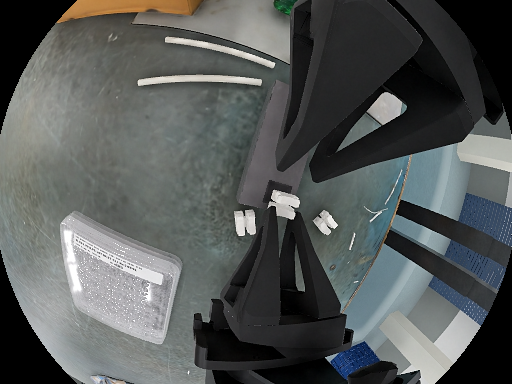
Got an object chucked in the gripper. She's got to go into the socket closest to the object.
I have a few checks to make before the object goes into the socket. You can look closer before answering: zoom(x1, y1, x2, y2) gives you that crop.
zoom(240, 140, 340, 240)
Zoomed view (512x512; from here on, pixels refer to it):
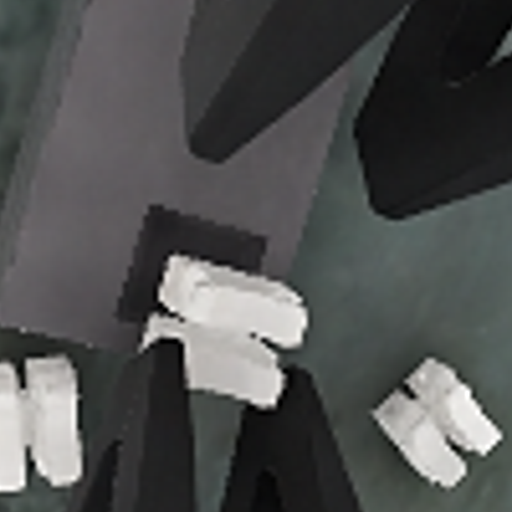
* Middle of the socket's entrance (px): (193, 277)
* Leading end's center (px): (209, 319)
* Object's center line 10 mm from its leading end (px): (231, 340)
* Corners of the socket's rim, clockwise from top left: (149, 203), (269, 238), (233, 347), (113, 318)
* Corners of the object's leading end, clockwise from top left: (171, 252), (281, 283), (245, 381), (136, 356)
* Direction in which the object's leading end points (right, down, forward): [-0.19, -0.25, 0.95]
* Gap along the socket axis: 2.6 mm
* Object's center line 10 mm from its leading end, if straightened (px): (232, 338)
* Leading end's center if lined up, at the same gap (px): (198, 281)
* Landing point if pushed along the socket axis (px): (204, 314)

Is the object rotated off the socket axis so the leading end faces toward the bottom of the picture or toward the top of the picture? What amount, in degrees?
Up, 1°

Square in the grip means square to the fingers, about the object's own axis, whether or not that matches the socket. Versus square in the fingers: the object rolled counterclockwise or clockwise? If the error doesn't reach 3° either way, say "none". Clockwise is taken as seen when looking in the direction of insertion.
none

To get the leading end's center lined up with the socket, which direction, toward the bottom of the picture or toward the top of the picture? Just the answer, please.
Up

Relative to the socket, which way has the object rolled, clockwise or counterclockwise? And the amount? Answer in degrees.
0°

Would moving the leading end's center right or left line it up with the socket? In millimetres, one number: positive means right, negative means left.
-2.1
